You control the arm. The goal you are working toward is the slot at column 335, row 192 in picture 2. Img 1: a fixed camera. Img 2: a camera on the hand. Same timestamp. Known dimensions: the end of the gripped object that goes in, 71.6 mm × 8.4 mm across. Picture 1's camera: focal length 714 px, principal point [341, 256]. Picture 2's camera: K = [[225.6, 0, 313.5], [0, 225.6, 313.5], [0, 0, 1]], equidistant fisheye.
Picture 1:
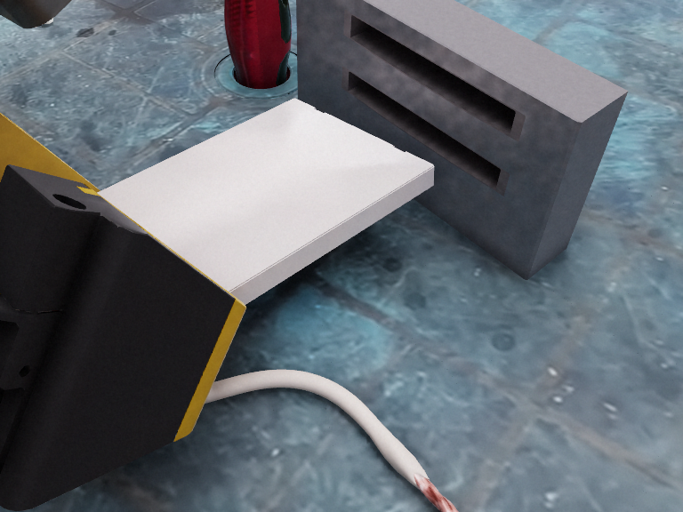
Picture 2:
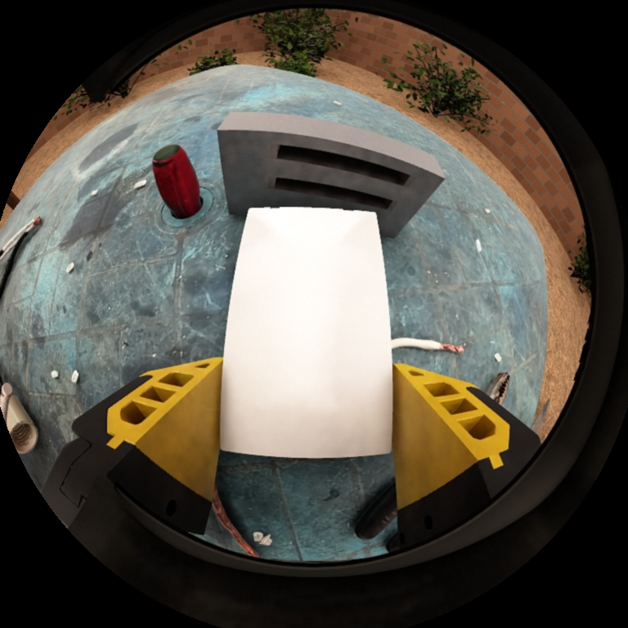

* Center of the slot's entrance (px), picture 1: [418, 128]
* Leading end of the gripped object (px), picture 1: [360, 137]
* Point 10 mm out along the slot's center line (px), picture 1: [398, 139]
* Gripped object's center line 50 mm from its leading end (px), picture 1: [249, 198]
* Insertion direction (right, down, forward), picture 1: [0.74, -0.48, 0.47]
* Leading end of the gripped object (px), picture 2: [312, 211]
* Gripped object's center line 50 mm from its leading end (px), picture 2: [309, 291]
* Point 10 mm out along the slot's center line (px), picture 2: [335, 203]
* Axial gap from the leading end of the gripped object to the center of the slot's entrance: 16.0 mm
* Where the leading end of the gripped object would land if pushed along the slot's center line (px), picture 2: [313, 192]
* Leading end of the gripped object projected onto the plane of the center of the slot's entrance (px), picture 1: [392, 119]
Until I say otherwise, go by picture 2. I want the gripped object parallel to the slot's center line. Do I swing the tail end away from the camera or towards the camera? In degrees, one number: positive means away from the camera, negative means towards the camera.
1
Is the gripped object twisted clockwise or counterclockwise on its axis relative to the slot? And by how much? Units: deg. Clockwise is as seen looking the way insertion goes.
Counterclockwise, 10 deg
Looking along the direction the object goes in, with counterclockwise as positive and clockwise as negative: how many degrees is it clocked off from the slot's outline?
10°
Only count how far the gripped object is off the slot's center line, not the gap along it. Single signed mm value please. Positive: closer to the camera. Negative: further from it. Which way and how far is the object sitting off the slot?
-0.9
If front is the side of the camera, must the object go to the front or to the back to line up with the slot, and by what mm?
To the front, 0.9 mm.
